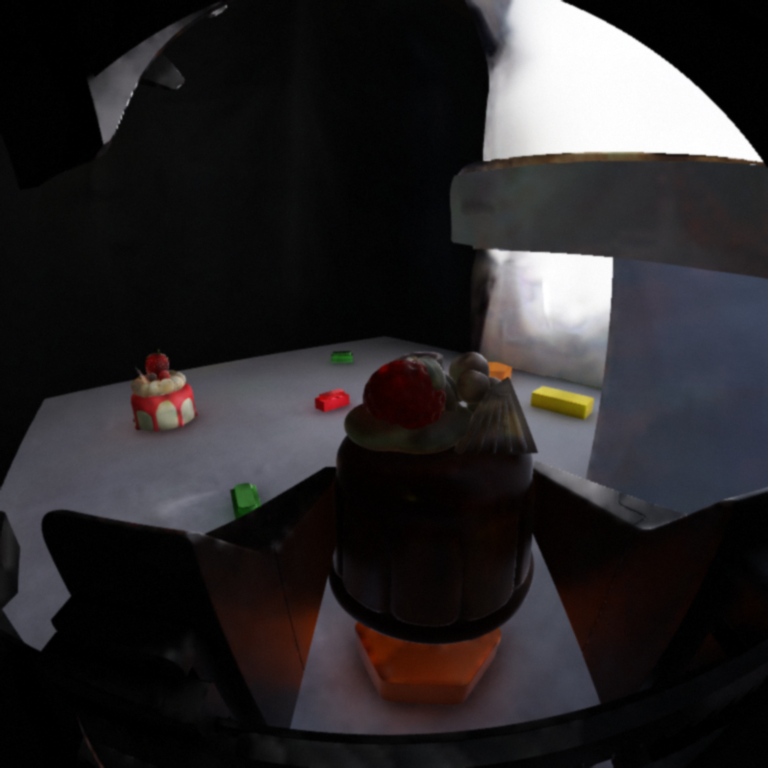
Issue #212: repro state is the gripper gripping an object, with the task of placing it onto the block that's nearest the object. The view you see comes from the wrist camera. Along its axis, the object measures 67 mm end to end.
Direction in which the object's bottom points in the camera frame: [0.02, 0.96, 0.28]
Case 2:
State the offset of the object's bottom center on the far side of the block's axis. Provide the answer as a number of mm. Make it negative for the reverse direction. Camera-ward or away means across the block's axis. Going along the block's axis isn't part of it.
4
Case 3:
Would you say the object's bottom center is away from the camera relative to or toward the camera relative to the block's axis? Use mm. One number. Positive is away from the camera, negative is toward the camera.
4
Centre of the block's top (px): [428, 630]
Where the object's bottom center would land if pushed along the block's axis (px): [427, 623]
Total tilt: 1 deg
